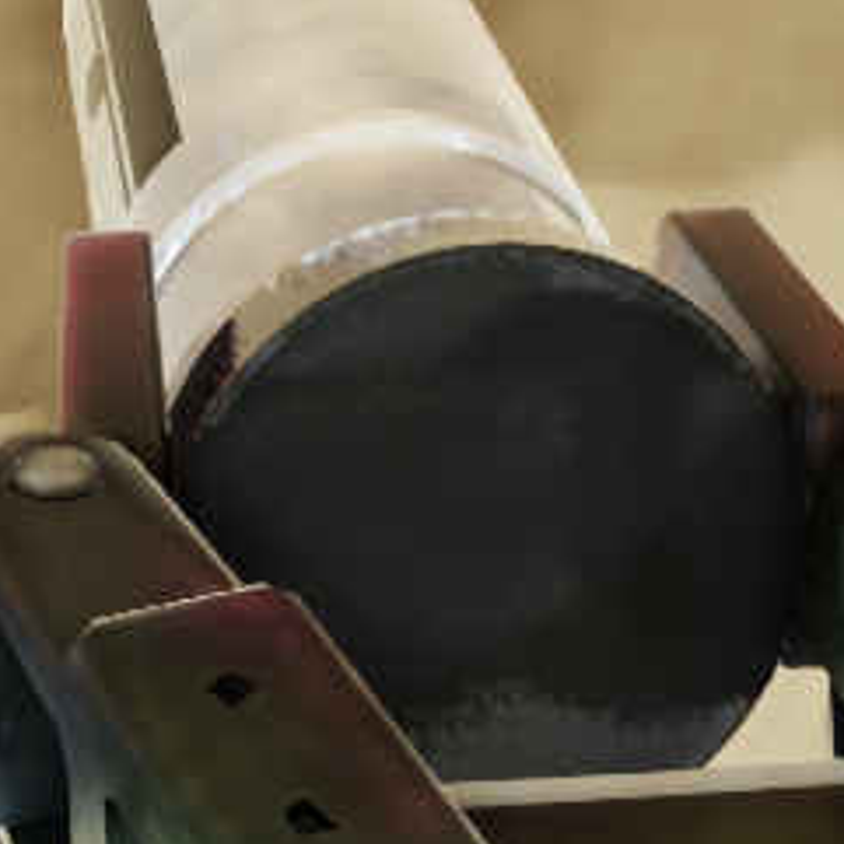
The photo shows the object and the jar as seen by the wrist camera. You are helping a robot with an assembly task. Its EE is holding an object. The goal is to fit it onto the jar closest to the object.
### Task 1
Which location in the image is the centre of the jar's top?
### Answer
(405, 445)

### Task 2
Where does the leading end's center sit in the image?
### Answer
(451, 511)

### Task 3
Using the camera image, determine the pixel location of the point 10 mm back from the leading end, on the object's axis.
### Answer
(483, 557)

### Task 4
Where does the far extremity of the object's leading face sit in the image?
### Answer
(547, 767)

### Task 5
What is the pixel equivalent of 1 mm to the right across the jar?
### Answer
13.0

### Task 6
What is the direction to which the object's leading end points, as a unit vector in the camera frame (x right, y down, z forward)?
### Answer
[-0.09, -0.26, 0.96]

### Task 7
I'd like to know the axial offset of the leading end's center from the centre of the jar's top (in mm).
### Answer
10.1 mm

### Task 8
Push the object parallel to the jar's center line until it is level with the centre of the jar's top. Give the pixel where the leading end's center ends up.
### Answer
(424, 432)

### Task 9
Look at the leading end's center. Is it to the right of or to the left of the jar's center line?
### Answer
Right

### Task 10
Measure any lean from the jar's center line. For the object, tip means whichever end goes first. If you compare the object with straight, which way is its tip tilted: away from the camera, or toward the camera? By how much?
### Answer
Away from the camera, 18 degrees

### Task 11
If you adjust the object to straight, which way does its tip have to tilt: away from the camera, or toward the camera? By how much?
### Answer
Toward the camera, 18 degrees

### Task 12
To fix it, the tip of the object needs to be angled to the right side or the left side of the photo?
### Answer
It needs to be angled to the right side.

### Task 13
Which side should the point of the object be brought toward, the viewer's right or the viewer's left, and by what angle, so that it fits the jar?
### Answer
The viewer's right, 6°
